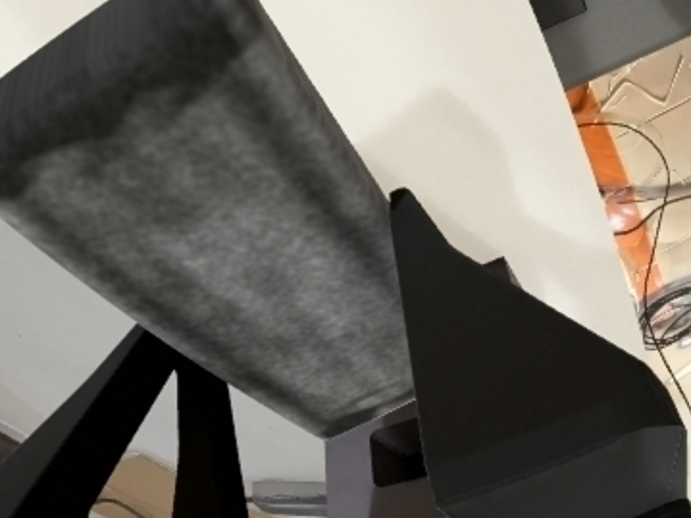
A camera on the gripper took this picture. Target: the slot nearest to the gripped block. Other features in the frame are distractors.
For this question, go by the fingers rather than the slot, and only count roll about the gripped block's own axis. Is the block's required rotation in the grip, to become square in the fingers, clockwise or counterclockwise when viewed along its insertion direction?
Clockwise
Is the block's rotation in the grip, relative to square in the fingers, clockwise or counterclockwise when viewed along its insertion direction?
Counterclockwise
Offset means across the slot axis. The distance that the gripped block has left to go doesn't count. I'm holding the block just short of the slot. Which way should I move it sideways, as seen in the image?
Left.
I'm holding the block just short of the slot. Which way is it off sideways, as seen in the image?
Right.
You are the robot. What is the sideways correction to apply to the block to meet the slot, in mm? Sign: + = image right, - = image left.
-2.6 mm
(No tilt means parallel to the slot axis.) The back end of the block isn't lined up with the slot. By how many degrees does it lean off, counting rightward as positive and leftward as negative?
+5.0°
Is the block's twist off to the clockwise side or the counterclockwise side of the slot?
counterclockwise
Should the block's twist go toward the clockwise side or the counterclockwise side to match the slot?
clockwise
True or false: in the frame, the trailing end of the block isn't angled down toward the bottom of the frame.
False
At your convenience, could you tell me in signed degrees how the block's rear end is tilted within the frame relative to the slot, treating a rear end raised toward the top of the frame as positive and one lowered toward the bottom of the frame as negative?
-5.9°
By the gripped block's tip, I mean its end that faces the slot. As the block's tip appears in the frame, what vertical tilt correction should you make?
Tip tilted down
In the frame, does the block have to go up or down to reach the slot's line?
It has to go down in the frame.
